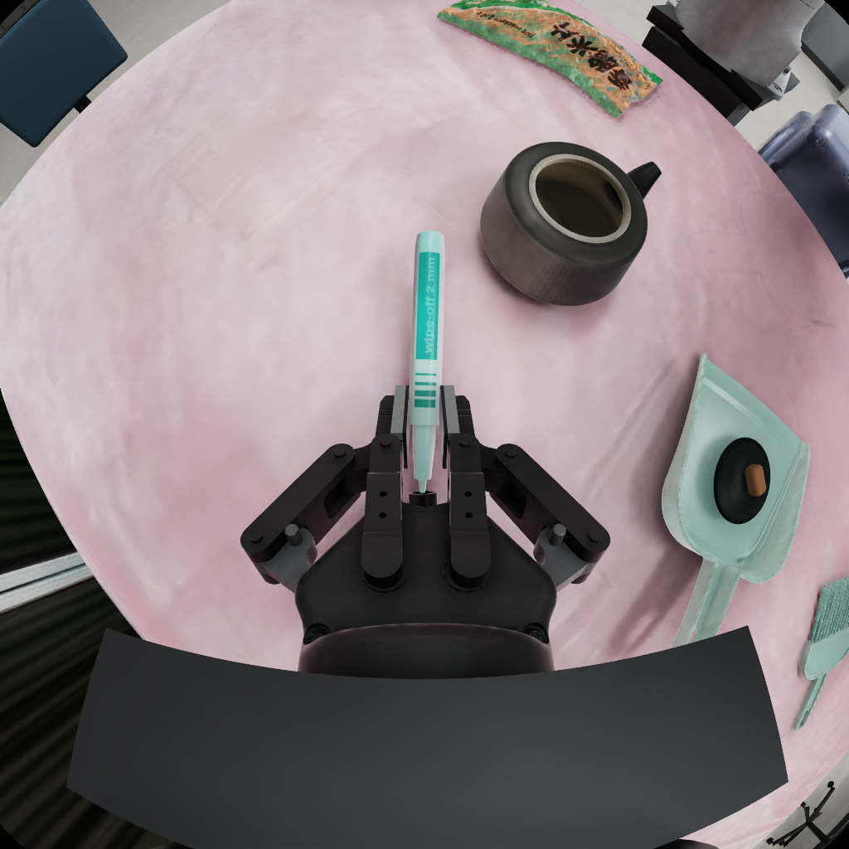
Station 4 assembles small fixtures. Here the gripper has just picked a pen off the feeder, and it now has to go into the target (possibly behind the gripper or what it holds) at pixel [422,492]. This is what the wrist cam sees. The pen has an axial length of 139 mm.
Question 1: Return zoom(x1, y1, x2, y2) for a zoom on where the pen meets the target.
zoom(370, 410, 470, 510)
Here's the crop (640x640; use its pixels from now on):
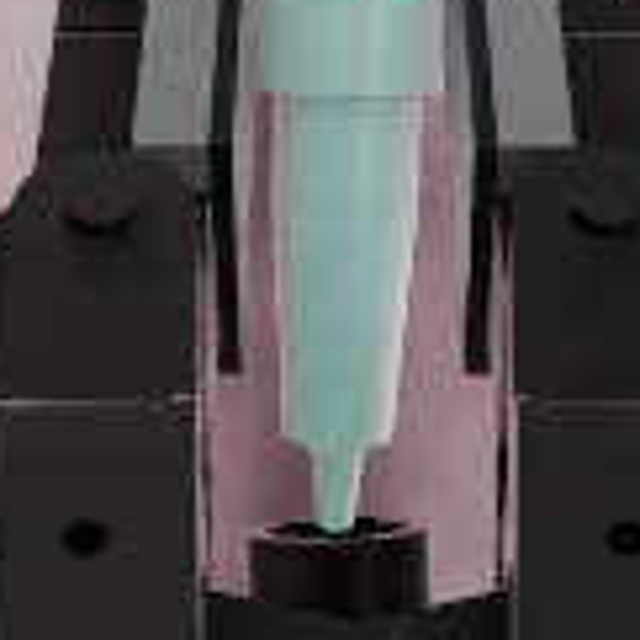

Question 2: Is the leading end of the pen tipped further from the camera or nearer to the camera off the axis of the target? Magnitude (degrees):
8° further

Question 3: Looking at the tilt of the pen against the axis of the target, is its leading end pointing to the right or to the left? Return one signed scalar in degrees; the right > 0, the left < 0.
-4

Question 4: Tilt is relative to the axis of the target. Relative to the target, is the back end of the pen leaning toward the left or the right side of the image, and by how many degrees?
Toward the right side, 4 degrees

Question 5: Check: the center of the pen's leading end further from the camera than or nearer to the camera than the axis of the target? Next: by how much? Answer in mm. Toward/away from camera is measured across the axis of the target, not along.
Hard to tell from this view: probably between 20 mm nearer and 5 mm nearer. I'd look again from closer, or from another side.

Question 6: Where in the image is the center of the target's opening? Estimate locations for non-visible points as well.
(336, 528)

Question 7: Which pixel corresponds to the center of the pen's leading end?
(334, 529)

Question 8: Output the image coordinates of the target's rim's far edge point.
(336, 519)

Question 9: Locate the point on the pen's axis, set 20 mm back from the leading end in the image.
(342, 293)

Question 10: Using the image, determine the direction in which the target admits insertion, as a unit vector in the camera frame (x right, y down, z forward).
[0.04, 1.00, -0.04]

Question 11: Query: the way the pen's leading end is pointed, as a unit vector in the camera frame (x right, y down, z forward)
[-0.03, 0.99, 0.10]

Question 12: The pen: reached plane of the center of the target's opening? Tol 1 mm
Yes

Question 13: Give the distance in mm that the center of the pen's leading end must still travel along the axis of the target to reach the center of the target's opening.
1 mm

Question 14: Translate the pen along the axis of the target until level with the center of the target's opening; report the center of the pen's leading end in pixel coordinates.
(334, 540)

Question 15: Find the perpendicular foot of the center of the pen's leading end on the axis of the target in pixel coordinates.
(336, 518)

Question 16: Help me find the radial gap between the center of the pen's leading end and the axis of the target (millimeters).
7
